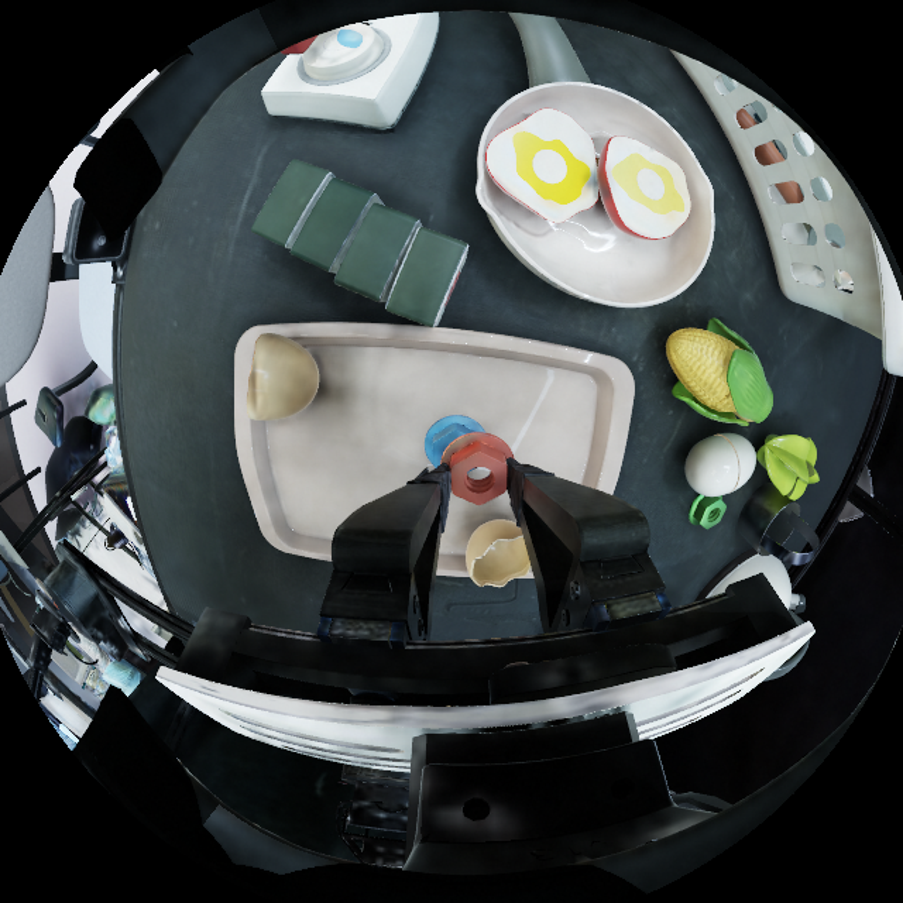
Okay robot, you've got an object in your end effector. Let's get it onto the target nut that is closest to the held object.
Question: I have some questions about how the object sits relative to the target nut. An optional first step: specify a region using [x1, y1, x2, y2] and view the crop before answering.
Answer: [390, 390, 540, 540]
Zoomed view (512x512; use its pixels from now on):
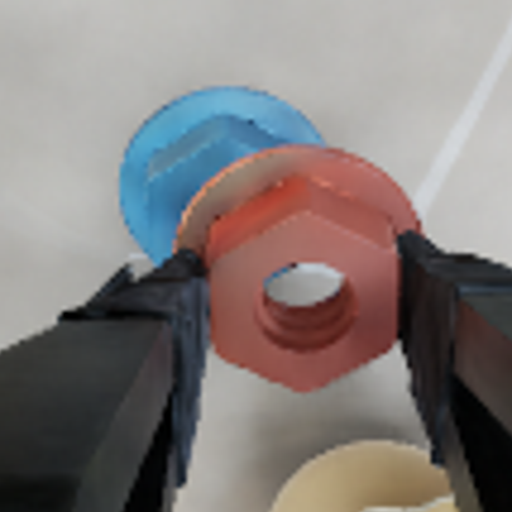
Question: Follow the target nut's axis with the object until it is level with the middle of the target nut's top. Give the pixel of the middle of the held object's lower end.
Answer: (292, 212)
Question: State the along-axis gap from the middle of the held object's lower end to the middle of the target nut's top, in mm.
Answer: 14.9
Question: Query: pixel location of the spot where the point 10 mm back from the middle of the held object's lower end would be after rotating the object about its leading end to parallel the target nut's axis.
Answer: (304, 293)
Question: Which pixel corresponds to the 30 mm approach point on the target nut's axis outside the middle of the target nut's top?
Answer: (230, 325)
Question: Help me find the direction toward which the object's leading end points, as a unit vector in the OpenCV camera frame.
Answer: [0.02, -0.44, 0.90]
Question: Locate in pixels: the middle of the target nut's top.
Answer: (227, 223)
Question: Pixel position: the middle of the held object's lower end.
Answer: (299, 258)
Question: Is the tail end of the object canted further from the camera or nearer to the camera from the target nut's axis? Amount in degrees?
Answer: 2° further
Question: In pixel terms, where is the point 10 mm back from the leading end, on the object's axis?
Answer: (303, 295)
